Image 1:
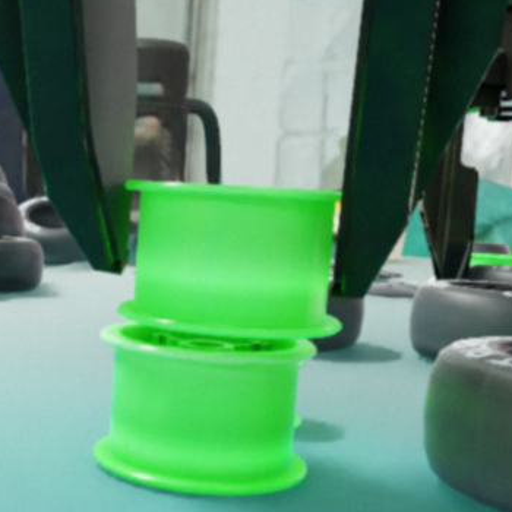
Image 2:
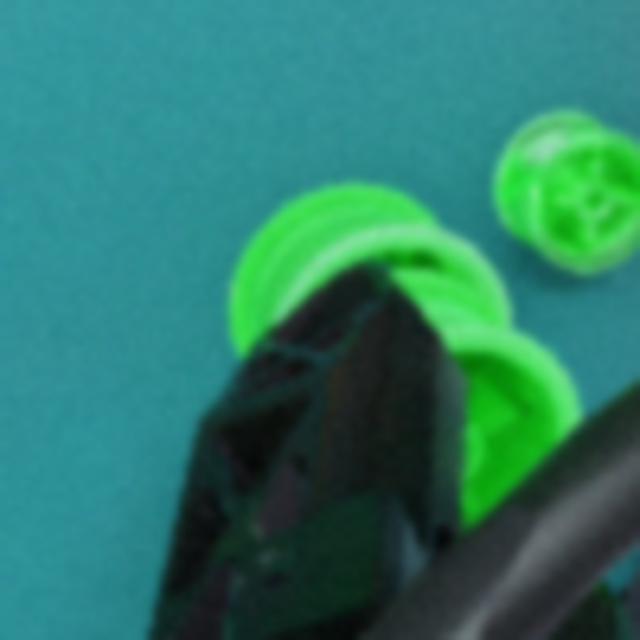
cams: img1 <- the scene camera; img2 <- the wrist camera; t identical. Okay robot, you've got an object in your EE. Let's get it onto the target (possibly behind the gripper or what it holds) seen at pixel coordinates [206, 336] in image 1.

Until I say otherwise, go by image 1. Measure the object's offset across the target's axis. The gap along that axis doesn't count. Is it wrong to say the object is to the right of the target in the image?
No
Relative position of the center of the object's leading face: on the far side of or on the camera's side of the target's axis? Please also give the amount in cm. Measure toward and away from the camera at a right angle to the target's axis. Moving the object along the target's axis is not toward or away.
0.4 cm to the camera's side
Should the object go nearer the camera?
No
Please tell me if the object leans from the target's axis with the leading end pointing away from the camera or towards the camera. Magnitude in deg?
1 deg away
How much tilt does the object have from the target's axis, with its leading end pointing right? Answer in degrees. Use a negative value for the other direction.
0
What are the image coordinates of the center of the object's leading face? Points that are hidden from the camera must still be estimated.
[226, 320]
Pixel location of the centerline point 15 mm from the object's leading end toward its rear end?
[234, 223]
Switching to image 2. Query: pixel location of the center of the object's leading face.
[395, 392]
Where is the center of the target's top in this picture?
[394, 351]
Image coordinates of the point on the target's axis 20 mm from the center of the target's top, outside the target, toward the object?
[451, 410]
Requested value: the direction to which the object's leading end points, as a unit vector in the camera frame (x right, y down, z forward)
[-0.32, -0.36, 0.88]
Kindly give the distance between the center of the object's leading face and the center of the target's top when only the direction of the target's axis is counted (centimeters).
0.3
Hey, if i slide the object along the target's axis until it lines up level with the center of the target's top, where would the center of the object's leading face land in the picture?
[387, 383]
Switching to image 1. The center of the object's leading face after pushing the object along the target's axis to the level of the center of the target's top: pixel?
[225, 340]
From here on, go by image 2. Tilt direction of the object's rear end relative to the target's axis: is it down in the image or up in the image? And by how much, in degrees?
1 deg down
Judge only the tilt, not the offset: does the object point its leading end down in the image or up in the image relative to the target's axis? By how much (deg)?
1 deg up
